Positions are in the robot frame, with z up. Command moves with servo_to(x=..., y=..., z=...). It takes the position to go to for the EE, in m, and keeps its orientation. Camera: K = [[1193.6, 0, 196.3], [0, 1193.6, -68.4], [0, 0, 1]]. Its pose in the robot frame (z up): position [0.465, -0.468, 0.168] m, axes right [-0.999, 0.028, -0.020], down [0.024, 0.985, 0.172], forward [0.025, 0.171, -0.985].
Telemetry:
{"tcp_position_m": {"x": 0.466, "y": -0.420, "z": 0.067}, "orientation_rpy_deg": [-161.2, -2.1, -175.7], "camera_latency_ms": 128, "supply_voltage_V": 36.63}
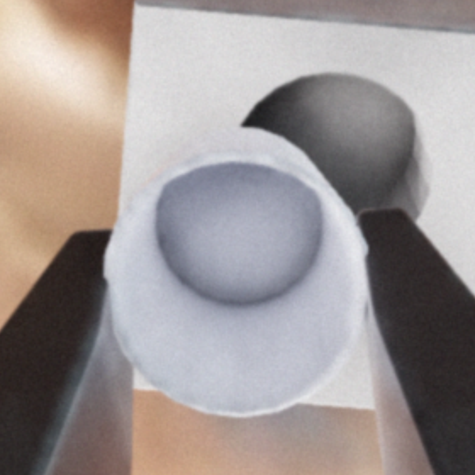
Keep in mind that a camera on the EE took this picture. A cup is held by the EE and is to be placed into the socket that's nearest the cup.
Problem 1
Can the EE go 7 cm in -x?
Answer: servo_to(x=0.396, y=-0.420, z=0.067)

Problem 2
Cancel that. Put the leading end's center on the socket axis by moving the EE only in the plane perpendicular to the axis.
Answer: servo_to(x=0.456, y=-0.419, z=0.067)
